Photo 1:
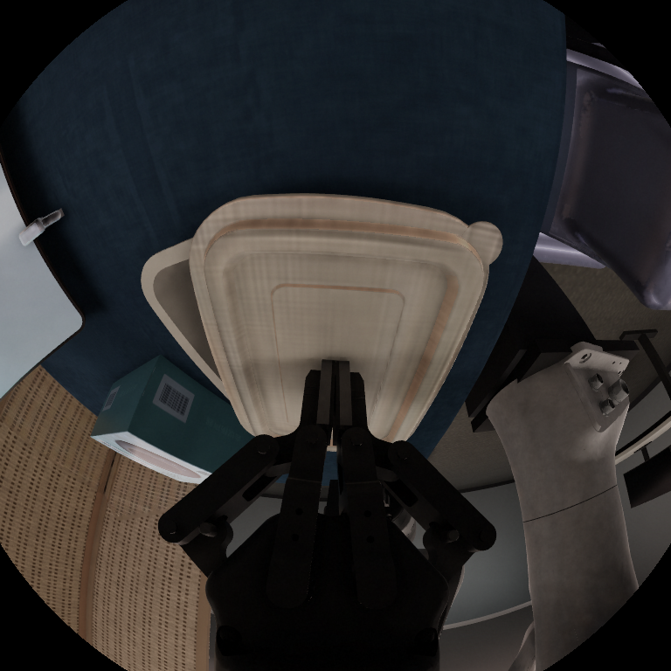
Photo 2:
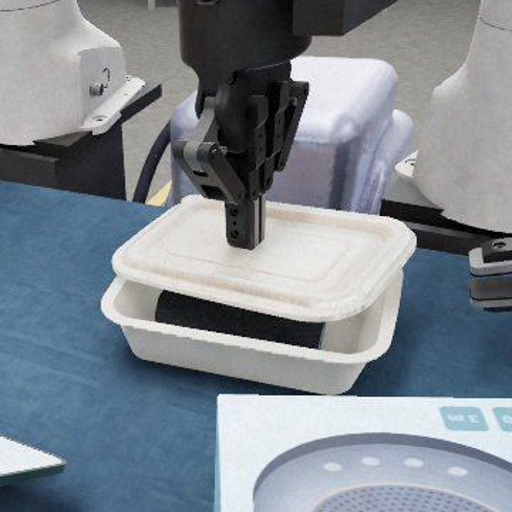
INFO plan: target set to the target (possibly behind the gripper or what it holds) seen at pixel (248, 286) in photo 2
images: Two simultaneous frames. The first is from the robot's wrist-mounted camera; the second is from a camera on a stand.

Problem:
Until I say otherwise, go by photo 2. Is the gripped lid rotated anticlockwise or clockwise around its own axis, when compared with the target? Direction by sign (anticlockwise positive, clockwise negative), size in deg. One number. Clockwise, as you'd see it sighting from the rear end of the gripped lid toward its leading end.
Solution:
-15

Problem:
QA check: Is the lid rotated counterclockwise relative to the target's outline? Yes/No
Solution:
No

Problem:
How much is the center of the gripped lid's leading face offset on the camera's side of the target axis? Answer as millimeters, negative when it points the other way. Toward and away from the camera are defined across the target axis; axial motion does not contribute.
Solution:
-28.6

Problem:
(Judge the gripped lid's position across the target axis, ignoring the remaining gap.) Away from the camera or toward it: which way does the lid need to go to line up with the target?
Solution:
toward

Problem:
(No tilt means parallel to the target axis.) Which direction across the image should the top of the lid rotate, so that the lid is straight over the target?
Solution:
Right
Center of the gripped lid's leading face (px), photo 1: (330, 372)
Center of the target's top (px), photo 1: (287, 366)
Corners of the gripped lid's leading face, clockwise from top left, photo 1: (177, 199), (506, 223), (403, 447), (247, 437)
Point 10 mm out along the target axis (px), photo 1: (284, 380)
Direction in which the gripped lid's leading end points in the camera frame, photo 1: [0.03, -0.66, 0.75]
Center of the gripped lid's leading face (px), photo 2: (254, 252)
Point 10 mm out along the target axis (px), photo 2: (249, 274)
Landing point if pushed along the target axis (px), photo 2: (253, 264)
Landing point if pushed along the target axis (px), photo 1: (331, 358)
